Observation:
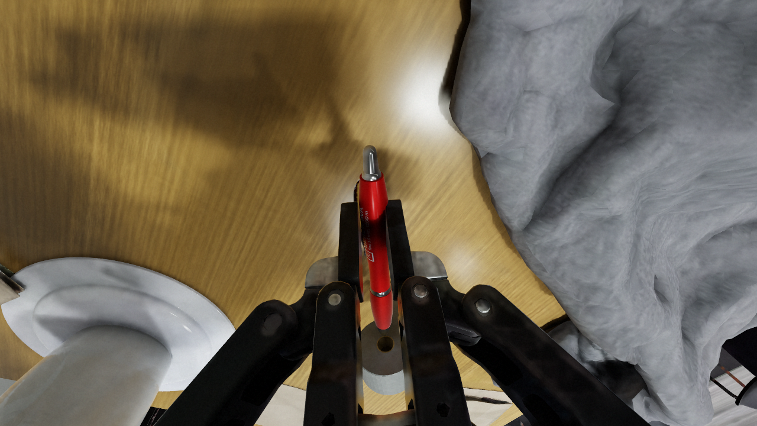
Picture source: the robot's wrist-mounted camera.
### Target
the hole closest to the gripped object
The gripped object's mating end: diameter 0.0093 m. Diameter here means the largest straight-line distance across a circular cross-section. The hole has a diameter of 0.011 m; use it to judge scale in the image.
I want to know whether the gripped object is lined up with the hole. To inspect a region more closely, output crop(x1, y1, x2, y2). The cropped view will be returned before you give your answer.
crop(340, 280, 440, 380)
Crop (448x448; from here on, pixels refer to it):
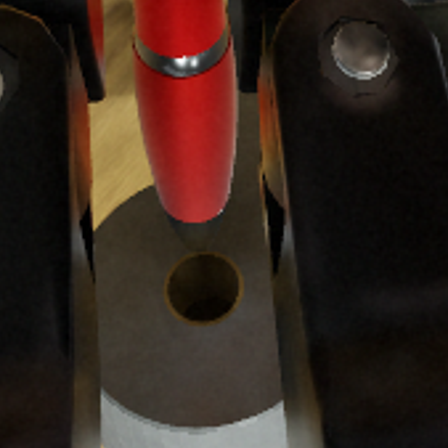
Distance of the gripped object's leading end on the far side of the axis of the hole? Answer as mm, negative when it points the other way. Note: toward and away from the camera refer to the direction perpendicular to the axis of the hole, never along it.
4.7
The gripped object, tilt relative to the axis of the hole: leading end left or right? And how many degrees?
Left, 3°
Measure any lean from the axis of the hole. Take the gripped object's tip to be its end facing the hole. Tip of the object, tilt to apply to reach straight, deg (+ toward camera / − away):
8°
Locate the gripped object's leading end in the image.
(198, 240)
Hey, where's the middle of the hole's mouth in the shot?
(203, 287)
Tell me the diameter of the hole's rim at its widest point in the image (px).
73 px
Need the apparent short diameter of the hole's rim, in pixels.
67 px
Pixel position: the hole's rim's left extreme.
(167, 295)
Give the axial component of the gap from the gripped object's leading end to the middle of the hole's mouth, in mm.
4.6 mm
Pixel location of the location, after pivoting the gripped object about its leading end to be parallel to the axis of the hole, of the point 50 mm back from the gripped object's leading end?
(155, 4)
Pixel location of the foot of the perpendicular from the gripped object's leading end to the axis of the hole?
(200, 268)
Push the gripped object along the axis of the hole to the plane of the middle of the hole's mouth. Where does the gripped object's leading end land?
(201, 259)
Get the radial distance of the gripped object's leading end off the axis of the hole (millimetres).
4.7 mm
